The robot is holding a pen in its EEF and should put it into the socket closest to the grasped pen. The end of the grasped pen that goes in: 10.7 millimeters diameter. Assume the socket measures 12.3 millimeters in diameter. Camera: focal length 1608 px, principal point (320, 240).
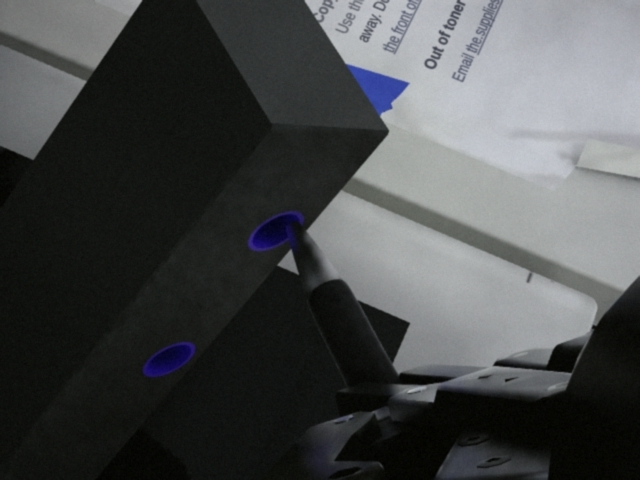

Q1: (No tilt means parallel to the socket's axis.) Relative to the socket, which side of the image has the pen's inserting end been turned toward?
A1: Right
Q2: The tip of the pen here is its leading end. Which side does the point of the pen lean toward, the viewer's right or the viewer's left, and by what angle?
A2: The viewer's right, 3°
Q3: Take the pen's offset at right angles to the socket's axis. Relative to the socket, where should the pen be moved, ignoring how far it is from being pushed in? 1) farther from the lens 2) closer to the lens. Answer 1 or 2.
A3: 1
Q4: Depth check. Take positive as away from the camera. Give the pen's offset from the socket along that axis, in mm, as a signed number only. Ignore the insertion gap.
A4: -4
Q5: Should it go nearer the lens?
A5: No
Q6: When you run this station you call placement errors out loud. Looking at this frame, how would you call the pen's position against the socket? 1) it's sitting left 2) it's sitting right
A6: 2
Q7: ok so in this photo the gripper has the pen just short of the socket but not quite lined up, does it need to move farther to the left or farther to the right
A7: farther to the left
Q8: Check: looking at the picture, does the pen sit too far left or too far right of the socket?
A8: Too far right
